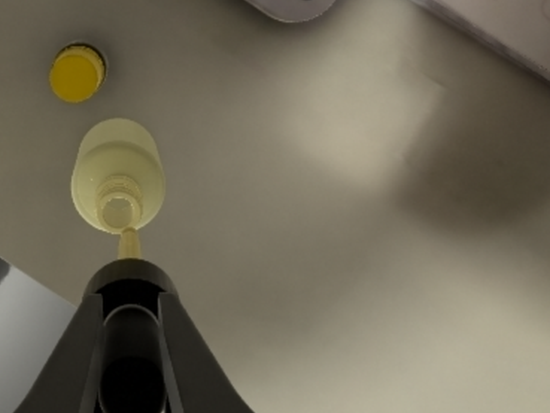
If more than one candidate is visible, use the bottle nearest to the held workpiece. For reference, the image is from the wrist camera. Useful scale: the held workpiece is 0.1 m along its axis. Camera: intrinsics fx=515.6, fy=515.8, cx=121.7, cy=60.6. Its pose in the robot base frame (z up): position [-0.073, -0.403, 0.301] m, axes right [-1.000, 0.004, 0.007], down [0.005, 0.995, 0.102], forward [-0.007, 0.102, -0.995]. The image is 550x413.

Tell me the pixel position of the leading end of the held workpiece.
(129, 233)
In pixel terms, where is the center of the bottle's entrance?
(118, 213)
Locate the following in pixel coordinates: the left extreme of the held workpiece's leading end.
(121, 233)
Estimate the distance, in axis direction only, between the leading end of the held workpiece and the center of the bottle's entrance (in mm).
7.7
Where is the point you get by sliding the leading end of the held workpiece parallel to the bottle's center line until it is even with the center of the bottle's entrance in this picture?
(128, 223)
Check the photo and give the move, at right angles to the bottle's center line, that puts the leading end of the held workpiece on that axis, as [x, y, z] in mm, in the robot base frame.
[3.7, -4.2, 0.0]
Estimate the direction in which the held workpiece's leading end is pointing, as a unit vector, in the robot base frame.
[-0.01, 0.15, -0.99]
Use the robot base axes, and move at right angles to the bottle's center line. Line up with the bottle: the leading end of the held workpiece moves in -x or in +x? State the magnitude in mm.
3.7 mm +x
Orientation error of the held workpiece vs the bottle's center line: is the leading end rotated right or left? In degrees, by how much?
1° right
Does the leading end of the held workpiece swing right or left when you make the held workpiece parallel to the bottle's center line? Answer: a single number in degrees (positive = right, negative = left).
-1
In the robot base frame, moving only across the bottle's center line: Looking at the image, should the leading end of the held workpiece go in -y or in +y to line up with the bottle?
-y
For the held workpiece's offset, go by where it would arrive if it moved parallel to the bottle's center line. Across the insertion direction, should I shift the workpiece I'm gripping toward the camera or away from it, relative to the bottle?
I should shift it toward the camera.
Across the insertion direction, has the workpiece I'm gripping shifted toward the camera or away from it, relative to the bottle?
It has shifted away from the camera.
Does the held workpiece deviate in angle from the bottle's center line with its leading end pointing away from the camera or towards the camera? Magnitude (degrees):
9° away
